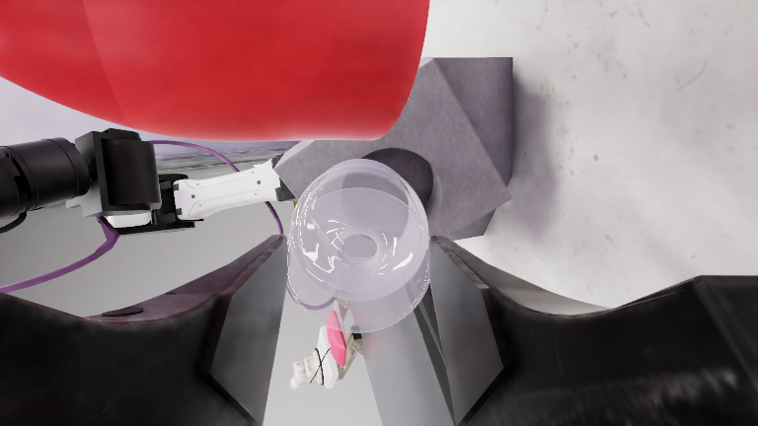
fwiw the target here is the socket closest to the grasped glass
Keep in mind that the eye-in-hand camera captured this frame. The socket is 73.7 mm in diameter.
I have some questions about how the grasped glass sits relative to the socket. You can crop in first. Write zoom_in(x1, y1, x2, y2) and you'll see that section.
zoom_in(190, 100, 500, 410)
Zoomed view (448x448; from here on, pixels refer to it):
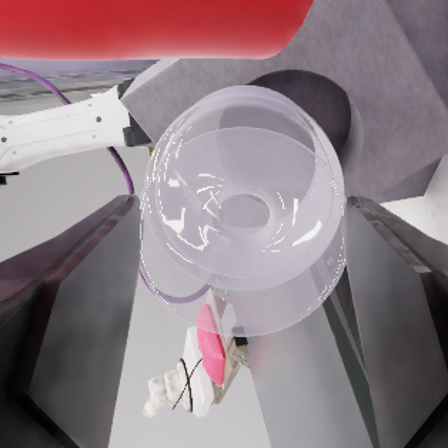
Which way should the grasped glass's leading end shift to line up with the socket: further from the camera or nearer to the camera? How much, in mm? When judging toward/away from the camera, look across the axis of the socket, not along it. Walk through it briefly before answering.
Leading end at [246, 160], socket at [290, 142]
Gap along the axis ≈ 27.0 mm
Pushed straight in, it lands at [245, 140]
Its miss has a component of 7.6 px nearer to the camera
Scale that way ≈ 1.88 px/mm
Offset = 7.6 / 1.88 = 4.0 mm
Answer: 4.0 mm further
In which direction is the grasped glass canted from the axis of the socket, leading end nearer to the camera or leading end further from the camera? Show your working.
If it were straight, the grasped glass would be seen about 22° from end-on
It's seen about 10° from end-on
Its back end leans 22 - 10 = 12° nearer to the camera, so its leading end points further from the camera
Answer: Further
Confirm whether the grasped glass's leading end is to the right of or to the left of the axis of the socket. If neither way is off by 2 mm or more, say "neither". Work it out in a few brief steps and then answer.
Leading end at [246, 160], socket at [290, 142]
Gap along the axis ≈ 27.0 mm
Pushed straight in, it lands at [245, 140]
Its miss has a component of 44.5 px to the left
Scale that way ≈ 2.0 px/mm
Offset = 44.5 / 2.0 = 22.2 mm
Answer: Left
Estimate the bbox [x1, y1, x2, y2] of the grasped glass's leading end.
[170, 85, 320, 232]
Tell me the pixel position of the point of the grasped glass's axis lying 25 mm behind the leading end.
[245, 171]
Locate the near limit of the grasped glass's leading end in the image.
[234, 85]
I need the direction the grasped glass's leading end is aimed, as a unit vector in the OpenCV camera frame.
[-0.04, -0.18, 0.98]
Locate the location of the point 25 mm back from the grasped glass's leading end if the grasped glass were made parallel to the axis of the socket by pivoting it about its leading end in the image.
[246, 182]
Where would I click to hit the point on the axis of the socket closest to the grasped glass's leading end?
[295, 162]
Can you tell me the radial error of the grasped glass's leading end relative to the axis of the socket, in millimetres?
22.6
